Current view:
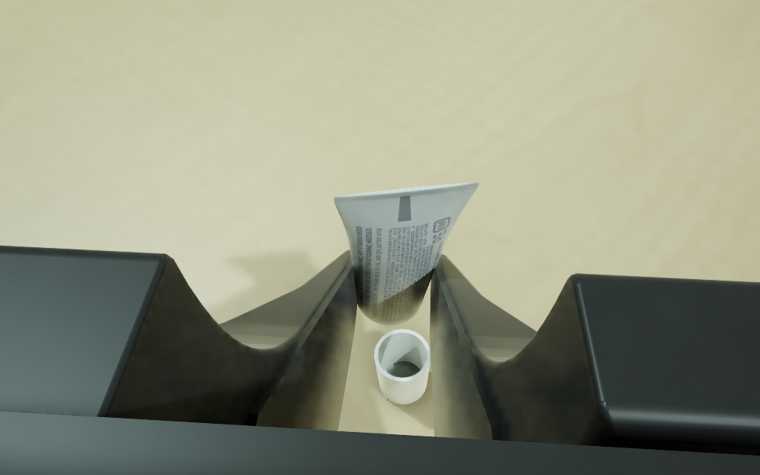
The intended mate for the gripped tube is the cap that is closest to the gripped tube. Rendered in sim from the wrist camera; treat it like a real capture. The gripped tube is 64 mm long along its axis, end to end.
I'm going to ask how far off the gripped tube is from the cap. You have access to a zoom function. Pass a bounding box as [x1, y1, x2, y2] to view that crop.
[300, 200, 530, 430]
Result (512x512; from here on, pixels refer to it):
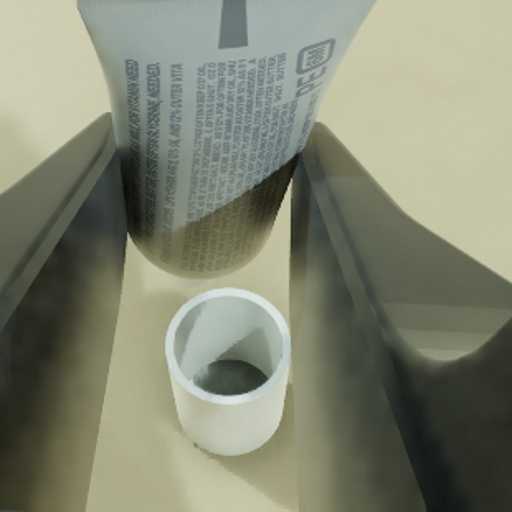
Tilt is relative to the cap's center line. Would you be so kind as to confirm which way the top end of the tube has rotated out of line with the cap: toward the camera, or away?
Toward
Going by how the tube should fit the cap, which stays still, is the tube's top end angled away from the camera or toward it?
The top end is angled 8 degrees toward the camera.
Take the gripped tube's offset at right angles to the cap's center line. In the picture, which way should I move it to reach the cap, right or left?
right
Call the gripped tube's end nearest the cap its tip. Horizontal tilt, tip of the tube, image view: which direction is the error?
Left
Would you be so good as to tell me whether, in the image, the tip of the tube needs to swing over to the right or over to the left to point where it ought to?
It needs to swing 4° over to the right.
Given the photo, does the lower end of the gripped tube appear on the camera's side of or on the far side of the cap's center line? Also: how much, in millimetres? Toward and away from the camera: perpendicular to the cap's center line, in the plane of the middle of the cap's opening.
3.8 mm to the far side
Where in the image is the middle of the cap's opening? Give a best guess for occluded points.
(228, 344)
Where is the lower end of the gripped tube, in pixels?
(191, 259)
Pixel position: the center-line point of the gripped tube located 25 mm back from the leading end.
(205, 174)
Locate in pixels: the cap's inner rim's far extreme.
(226, 295)
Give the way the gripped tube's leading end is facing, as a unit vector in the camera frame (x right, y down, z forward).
[-0.05, 0.44, 0.90]
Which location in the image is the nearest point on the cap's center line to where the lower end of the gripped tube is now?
(228, 289)
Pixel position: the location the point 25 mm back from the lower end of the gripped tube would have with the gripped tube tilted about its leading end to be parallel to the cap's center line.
(186, 142)
